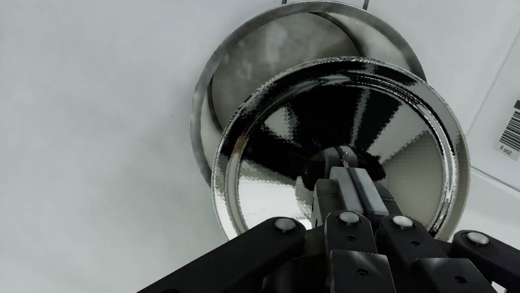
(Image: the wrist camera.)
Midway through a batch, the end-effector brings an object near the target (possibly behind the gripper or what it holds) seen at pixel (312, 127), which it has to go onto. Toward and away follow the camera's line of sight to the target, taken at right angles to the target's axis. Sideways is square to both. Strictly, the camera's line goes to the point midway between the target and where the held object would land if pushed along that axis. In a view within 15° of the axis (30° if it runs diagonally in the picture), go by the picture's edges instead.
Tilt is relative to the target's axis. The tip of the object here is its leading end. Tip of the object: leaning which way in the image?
Right
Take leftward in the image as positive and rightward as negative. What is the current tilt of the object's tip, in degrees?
-2.6°
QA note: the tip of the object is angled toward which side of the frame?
Right
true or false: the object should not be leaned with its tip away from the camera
true
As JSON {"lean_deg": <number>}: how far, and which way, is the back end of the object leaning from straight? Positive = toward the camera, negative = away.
{"lean_deg": 4.4}
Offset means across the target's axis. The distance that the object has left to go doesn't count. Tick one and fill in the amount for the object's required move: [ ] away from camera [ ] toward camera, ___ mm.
Toward camera, 23.2 mm
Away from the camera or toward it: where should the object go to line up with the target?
Toward it
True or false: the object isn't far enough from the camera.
False
